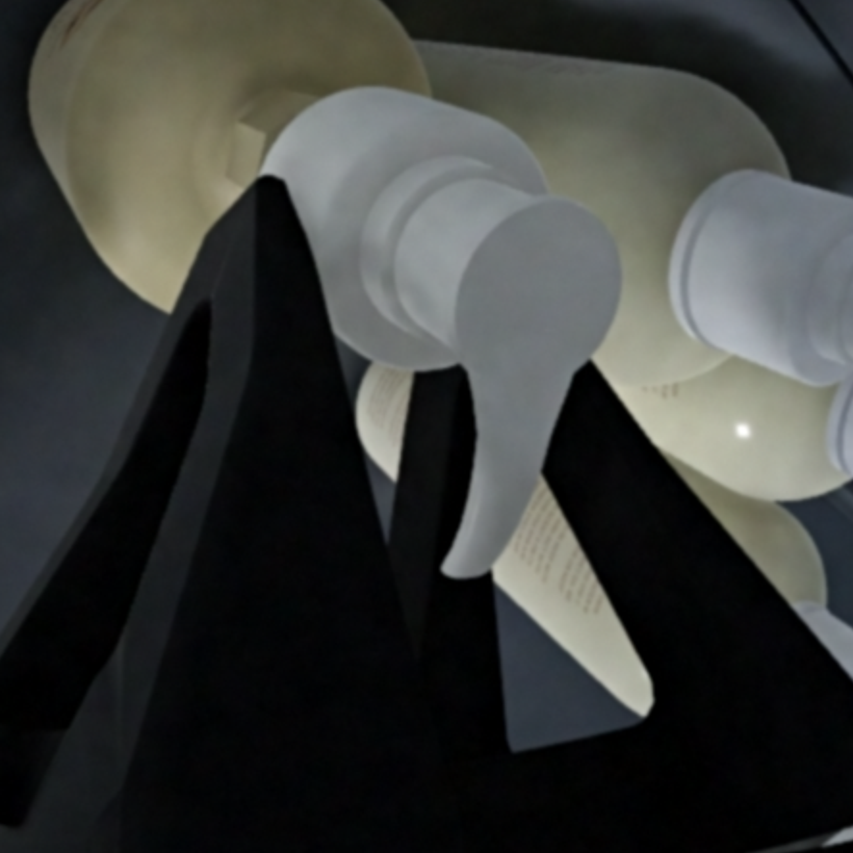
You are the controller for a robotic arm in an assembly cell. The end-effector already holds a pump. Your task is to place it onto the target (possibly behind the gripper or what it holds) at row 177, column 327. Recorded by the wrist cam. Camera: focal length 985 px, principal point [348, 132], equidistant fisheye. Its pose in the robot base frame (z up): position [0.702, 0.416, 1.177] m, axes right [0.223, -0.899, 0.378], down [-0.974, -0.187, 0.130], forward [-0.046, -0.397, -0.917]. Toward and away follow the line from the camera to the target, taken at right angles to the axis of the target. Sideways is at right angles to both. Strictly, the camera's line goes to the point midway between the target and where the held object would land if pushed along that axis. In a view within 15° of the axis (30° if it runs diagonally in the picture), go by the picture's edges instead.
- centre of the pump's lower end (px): [367, 205]
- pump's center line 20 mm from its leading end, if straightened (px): [443, 242]
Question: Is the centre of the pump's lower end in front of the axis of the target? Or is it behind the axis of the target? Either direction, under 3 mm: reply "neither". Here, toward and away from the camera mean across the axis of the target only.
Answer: in front
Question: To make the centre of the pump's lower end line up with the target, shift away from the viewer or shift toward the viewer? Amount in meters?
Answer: 0.0057 m away
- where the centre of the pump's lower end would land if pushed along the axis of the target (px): [293, 168]
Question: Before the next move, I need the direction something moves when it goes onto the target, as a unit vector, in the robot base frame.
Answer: [0.00, 0.00, -1.00]
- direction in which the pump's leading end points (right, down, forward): [-0.37, -0.14, 0.92]
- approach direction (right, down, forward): [-0.38, -0.13, 0.92]
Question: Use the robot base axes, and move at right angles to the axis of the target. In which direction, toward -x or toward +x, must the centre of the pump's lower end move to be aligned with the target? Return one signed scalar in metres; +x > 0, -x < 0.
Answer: -0.0004
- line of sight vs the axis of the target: 23.4 degrees
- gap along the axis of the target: 0.0282 m
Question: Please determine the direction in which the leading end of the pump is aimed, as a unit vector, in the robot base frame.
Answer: [0.01, 0.00, -1.00]
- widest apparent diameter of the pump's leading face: 237 px
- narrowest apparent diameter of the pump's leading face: 212 px
